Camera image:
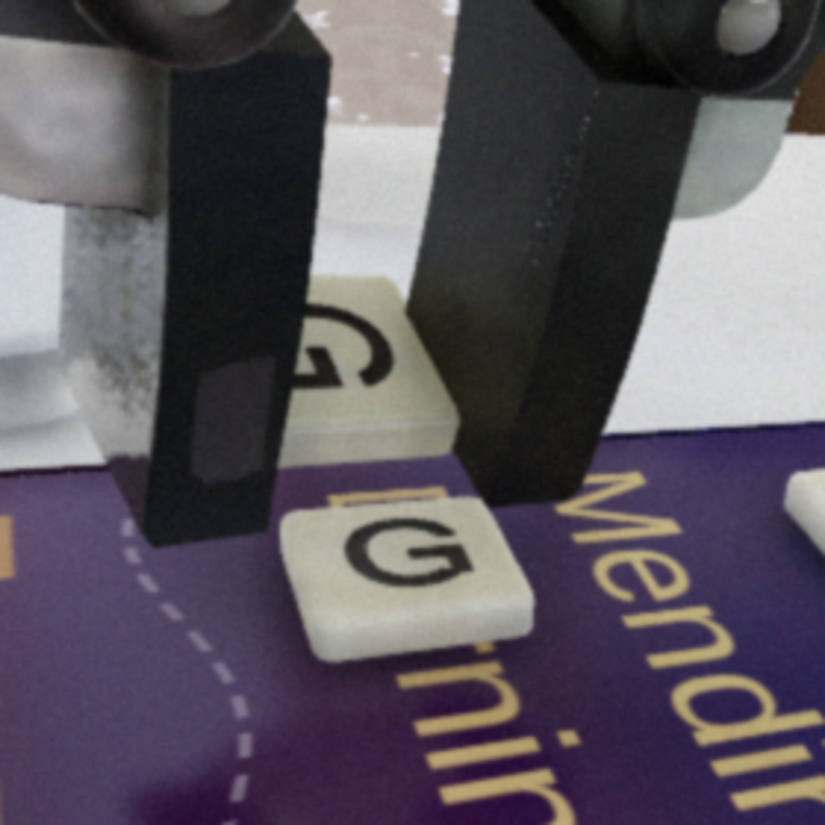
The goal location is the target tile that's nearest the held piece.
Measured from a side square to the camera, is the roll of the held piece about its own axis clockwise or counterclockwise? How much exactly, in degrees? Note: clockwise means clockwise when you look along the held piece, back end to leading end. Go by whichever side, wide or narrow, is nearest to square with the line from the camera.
Counterclockwise, 24°
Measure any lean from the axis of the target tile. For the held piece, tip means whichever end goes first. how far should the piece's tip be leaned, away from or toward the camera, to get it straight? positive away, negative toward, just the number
-16°
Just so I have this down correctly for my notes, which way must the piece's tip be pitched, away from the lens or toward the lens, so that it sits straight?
Toward
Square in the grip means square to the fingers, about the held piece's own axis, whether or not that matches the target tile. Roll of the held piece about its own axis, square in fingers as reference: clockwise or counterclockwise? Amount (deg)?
Clockwise, 2°
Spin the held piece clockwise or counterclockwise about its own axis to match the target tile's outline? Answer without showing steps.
Clockwise
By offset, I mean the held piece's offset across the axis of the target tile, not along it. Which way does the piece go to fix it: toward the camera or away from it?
Toward the camera, 3.1 mm.
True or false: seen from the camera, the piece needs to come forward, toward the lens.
True
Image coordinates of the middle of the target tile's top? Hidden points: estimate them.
[406, 551]
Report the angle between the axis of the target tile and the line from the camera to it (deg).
57°
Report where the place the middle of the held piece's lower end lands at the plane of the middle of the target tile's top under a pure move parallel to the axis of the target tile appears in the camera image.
[318, 533]
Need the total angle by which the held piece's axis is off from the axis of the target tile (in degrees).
19°
